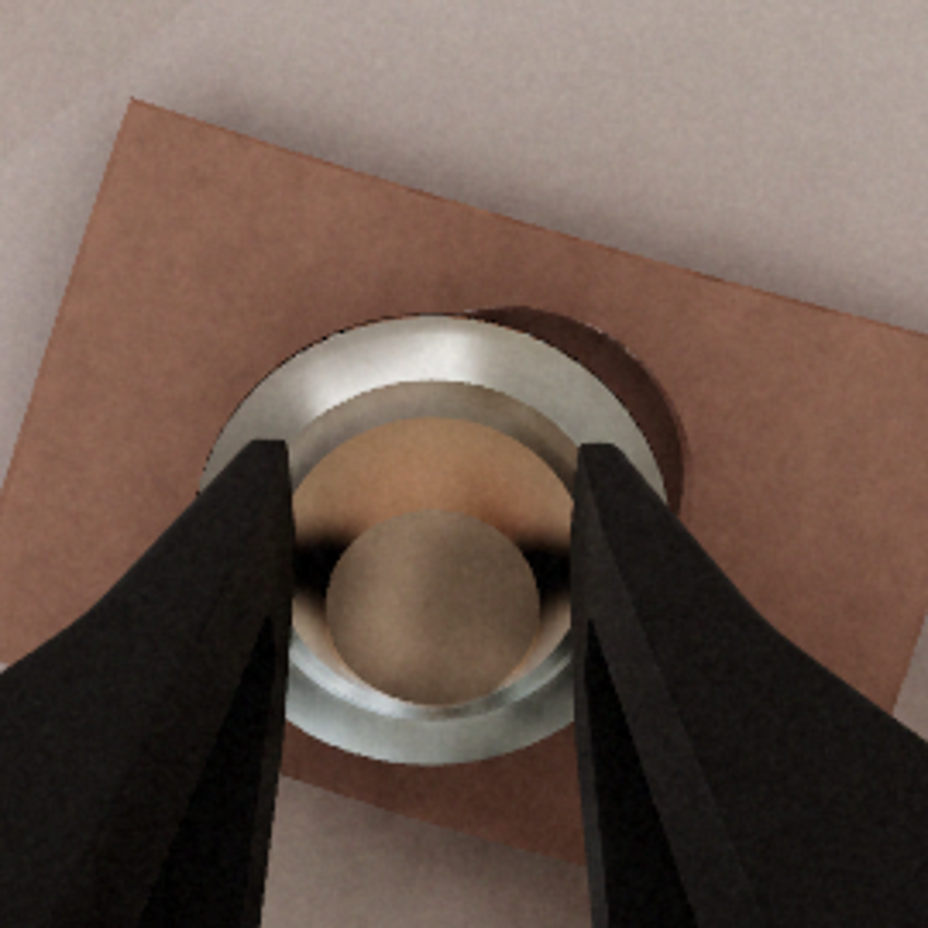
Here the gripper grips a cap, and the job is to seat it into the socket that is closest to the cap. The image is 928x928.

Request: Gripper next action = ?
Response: Swing the cap's back end 4.7 deg left and 6.1 deg up in the image, pivoting on its leading end. Move the cap 6.3 mm right. Then slide it straight in.
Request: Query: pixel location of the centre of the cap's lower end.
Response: [431, 544]
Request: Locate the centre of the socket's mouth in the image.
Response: [506, 490]
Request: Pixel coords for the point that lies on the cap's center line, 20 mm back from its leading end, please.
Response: [432, 609]
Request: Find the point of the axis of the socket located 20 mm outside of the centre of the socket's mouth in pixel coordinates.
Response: [502, 512]
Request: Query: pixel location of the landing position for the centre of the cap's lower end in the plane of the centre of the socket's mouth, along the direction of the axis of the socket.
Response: [456, 493]
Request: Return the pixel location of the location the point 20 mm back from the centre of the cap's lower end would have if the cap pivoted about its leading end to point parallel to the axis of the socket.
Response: [412, 584]
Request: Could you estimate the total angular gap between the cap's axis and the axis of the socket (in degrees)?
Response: 7.7 deg
